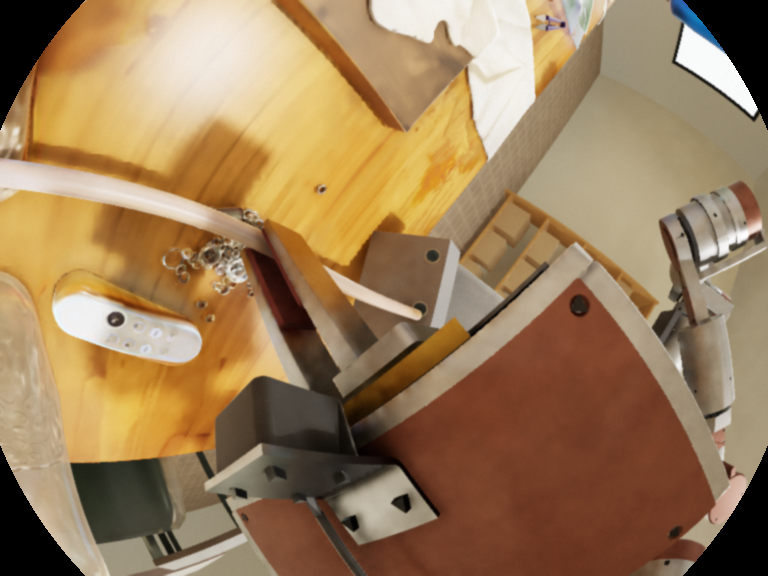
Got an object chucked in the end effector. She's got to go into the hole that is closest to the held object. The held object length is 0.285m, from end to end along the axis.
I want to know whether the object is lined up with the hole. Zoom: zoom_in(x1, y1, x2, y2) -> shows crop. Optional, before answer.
zoom_in(360, 270, 460, 370)
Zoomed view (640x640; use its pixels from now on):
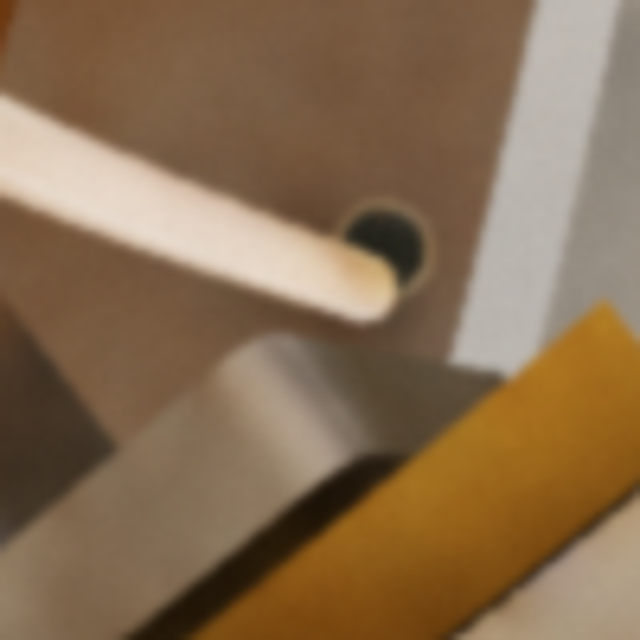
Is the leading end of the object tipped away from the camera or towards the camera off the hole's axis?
Towards
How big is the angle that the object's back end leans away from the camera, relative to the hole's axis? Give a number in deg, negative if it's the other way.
6
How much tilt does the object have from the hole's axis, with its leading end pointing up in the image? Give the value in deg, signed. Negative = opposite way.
-1
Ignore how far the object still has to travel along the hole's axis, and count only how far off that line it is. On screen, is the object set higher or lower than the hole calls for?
lower
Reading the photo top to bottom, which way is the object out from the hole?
Toward the bottom
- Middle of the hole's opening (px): (383, 249)
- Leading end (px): (366, 288)
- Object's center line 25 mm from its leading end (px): (274, 256)
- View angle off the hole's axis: 21°
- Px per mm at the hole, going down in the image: 7.6
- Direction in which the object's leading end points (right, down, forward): [0.53, 0.24, 0.81]
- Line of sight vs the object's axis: 27°
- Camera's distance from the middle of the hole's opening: 24.2 cm
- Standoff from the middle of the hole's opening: 2.7 mm
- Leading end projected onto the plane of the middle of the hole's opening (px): (373, 290)
